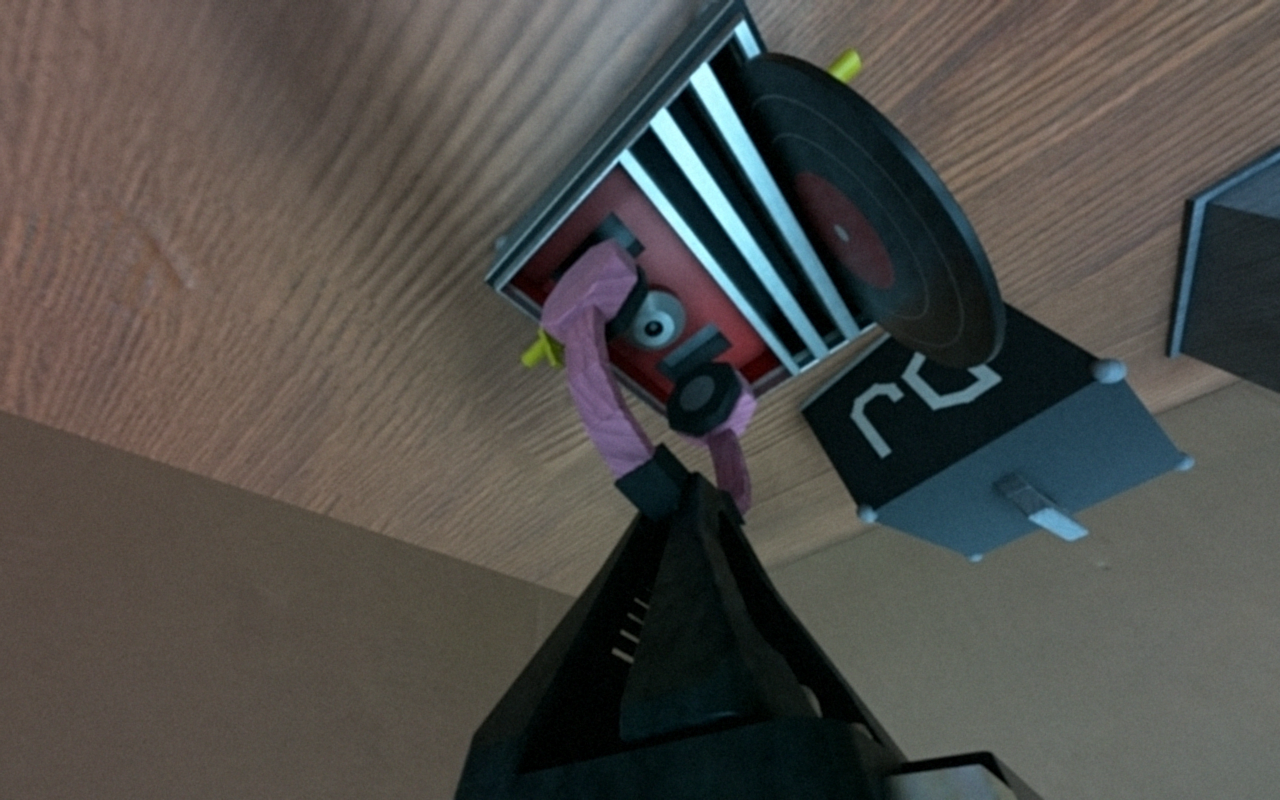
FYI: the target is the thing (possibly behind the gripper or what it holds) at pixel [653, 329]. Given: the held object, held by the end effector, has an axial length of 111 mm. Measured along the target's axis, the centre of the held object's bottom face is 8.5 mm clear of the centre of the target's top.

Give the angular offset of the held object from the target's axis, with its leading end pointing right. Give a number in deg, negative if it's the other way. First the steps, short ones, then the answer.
Leading end at (653, 333)
50 mm back along its center line: (665, 395)
If it were straight, that would be at (669, 396)
The difference has a component of 3.8 px left
At about 2.31 px/mm, that's 3.8 / 2.31 = 1.6 mm
Its back end leans asin(1.6 / 50) = 2° that way, so its leading end points right
Final answer: 2
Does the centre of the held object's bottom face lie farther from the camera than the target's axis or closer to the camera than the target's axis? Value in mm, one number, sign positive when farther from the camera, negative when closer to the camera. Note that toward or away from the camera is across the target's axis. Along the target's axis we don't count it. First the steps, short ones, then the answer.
Leading end at (653, 333), target at (653, 329)
Gap along the axis ≈ 8.5 mm
Pushed straight on, it lands at (651, 325)
Its miss has a component of 4.4 px closer to the camera
Scale that way ≈ 1.56 px/mm
Offset = 4.4 / 1.56 = 2.8 mm
Final answer: -2.8
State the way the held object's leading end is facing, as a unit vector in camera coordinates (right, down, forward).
[-0.07, -0.67, 0.74]
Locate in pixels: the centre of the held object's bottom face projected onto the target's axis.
(656, 337)
